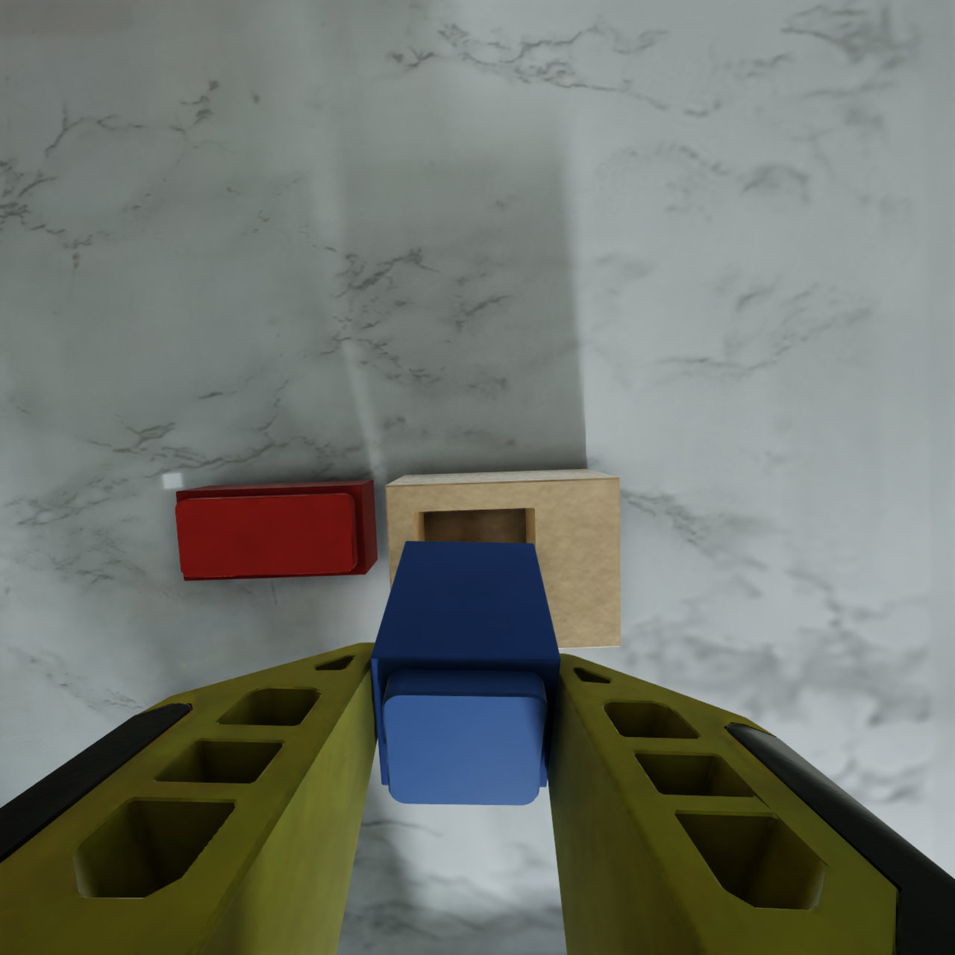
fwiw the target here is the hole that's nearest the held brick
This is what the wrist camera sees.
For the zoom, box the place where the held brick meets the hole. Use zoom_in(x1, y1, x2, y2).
zoom_in(270, 380, 710, 820)
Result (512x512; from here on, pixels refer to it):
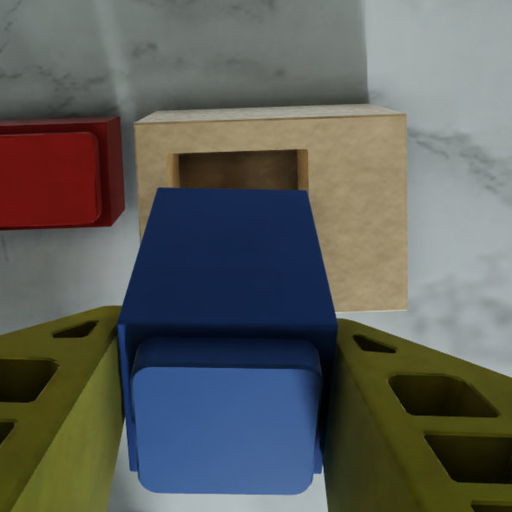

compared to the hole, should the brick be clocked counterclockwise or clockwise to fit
counterclockwise

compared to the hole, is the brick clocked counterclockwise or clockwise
clockwise

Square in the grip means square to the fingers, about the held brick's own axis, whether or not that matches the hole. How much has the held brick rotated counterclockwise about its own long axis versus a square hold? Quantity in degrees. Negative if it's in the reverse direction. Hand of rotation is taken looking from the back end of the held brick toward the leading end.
1

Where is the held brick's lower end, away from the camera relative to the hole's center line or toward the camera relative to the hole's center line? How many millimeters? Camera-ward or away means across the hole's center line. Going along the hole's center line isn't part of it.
Away, 0.7 mm

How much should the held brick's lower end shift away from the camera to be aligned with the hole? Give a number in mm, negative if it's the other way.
-0.7

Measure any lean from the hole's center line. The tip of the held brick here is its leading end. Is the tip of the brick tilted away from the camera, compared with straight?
No

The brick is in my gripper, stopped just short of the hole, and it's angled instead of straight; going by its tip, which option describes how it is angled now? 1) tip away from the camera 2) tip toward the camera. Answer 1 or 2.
2

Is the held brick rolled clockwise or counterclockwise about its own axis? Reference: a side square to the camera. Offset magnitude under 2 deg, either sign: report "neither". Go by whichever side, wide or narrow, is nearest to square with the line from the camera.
neither

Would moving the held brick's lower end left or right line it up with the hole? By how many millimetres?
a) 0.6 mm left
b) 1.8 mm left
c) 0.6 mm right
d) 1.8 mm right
d

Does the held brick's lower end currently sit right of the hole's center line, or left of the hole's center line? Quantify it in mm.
Left, 1.8 mm

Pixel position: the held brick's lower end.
[231, 251]

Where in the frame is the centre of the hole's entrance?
[239, 220]

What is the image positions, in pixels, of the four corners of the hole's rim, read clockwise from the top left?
[166, 153], [307, 148], [311, 286], [172, 291]

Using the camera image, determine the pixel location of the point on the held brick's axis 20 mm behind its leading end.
[229, 317]

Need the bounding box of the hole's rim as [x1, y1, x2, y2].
[166, 148, 311, 291]

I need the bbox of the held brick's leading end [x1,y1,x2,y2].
[157, 187, 307, 308]

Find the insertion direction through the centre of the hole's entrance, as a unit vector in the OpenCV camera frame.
[0.00, -0.09, 1.00]

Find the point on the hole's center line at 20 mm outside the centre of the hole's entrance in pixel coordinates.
[239, 246]

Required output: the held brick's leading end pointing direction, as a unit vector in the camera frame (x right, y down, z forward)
[0.00, -0.37, 0.93]

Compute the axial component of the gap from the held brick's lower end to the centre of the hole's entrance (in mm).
20.9 mm

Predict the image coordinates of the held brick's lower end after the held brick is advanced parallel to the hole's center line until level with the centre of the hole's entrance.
[232, 223]

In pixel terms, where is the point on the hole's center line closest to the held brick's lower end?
[239, 248]
